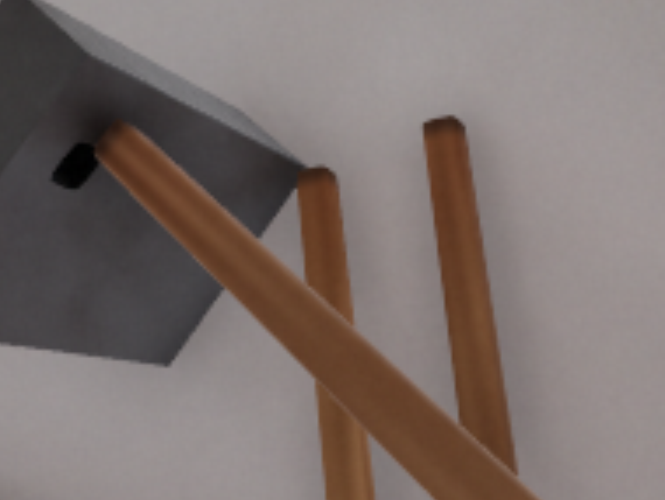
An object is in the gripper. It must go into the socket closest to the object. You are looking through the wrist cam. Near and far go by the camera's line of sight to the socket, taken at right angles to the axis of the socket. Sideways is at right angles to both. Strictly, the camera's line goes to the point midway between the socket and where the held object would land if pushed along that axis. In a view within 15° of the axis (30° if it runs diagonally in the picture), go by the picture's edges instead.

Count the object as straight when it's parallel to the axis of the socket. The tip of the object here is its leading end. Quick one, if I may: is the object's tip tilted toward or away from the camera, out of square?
Away

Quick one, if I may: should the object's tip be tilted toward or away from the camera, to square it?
Toward

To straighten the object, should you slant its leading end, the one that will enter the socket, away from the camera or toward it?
toward

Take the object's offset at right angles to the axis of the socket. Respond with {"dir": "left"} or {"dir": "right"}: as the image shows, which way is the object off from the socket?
{"dir": "right"}
